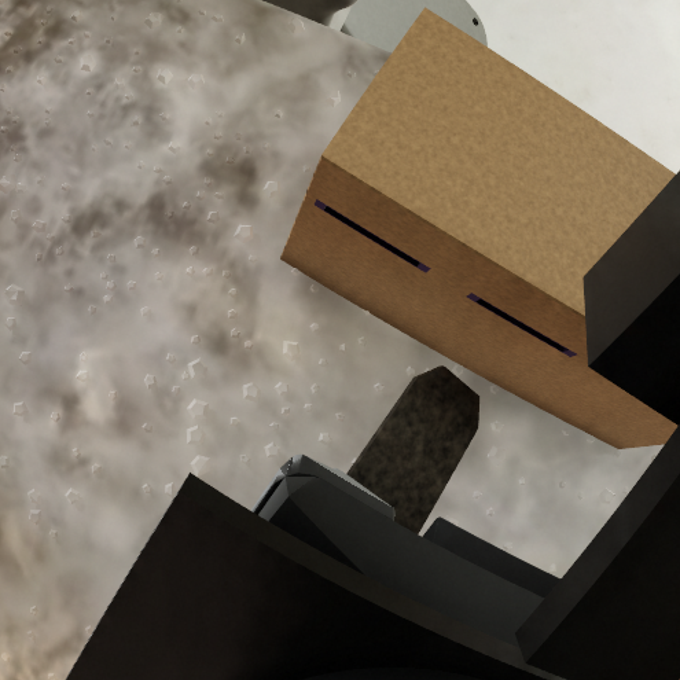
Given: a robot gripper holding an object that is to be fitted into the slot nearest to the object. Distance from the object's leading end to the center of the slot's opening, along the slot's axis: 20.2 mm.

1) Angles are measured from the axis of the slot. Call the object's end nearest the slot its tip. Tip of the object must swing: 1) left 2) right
1

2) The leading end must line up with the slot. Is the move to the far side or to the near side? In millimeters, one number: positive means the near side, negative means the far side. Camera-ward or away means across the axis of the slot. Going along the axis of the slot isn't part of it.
10

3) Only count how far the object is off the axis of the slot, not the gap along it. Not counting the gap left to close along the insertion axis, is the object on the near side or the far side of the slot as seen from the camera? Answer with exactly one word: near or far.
far

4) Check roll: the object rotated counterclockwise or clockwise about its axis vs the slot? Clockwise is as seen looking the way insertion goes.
Clockwise

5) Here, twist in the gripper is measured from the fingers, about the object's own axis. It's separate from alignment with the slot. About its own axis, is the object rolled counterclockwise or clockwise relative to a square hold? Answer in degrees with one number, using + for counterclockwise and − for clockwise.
-17

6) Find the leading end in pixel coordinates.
(460, 381)

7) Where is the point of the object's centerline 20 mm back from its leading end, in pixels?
(425, 437)

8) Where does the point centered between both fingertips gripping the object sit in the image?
(377, 512)

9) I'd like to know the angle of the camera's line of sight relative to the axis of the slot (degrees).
69

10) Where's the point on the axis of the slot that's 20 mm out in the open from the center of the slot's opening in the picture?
(496, 386)

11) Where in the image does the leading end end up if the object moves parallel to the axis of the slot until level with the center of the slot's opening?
(487, 323)
